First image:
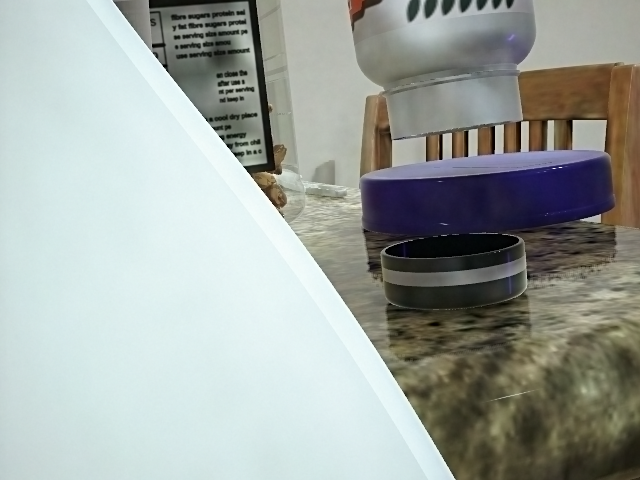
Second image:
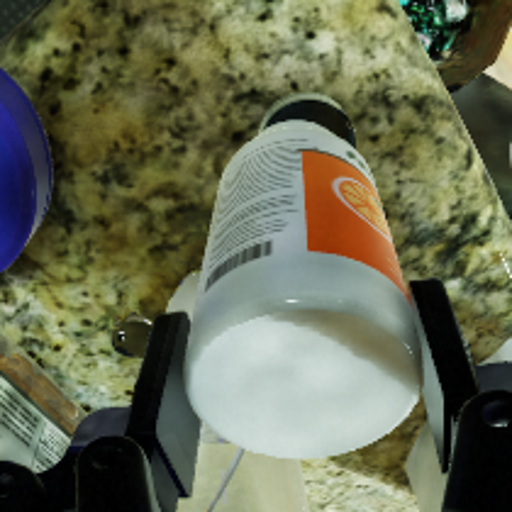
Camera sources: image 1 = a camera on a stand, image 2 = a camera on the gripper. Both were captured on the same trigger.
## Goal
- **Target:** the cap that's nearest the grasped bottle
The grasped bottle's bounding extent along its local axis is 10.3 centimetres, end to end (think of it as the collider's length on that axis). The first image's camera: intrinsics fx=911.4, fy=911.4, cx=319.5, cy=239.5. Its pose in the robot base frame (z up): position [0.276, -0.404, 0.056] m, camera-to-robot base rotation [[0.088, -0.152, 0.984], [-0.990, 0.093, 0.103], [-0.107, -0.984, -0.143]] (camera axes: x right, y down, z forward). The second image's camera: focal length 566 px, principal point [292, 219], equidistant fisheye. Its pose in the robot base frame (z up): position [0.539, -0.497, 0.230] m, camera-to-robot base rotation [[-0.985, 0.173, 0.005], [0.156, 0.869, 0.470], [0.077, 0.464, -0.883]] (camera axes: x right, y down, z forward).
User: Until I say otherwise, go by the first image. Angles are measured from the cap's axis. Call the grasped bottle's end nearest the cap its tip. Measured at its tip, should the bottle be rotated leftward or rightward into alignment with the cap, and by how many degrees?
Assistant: Leftward, 3°
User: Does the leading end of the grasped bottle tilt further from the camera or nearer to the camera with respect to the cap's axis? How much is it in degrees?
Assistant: 4 degrees nearer
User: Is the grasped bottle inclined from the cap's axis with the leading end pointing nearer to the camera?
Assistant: Yes
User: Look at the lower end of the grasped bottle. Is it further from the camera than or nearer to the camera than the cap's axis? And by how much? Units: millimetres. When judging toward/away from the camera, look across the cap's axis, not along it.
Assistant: 7.3 mm further
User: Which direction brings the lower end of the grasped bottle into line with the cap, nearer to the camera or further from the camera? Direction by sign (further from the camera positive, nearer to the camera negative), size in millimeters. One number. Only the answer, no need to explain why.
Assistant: -7.3
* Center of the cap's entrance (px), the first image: [451, 245]
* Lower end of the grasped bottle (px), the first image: [456, 130]
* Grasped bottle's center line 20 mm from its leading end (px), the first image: [447, 59]
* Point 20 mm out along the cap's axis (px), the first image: [445, 174]
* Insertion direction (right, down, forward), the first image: [0.11, 0.98, 0.14]
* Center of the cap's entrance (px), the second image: [308, 146]
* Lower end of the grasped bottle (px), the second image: [295, 169]
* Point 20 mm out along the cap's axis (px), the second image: [313, 165]
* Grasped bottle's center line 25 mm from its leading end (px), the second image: [297, 203]
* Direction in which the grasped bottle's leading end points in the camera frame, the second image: [-0.01, -0.51, 0.86]
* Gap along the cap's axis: 31.3 mm
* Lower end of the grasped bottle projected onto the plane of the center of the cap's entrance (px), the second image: [289, 139]
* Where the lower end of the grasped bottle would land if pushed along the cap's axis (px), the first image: [466, 239]
